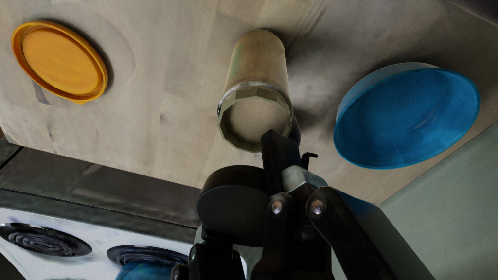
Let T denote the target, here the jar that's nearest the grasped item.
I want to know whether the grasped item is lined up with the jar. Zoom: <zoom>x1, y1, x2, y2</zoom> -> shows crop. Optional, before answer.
<zoom>150, 60, 360, 270</zoom>
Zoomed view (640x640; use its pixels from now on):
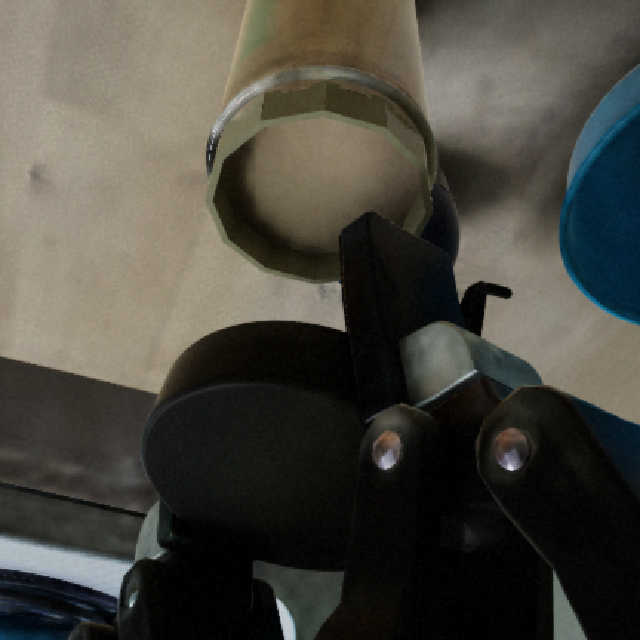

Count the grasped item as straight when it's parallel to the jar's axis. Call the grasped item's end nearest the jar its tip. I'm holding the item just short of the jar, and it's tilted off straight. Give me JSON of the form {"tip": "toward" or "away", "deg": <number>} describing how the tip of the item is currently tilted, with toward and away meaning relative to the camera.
{"tip": "away", "deg": 6.0}

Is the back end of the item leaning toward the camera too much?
Yes

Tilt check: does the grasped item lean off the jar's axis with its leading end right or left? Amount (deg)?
8.3 deg right

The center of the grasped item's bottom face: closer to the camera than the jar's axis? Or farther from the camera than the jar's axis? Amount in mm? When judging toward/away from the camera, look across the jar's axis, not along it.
18 mm farther
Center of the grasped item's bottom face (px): (302, 424)
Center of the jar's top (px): (318, 206)
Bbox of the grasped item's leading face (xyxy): [166, 318, 446, 510]
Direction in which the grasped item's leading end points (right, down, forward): [0.20, -0.60, 0.78]
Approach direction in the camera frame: [0.06, -0.69, 0.72]
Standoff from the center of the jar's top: 37 mm
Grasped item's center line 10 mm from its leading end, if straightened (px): (299, 477)
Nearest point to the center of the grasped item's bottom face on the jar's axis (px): (308, 361)
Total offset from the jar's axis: 18 mm
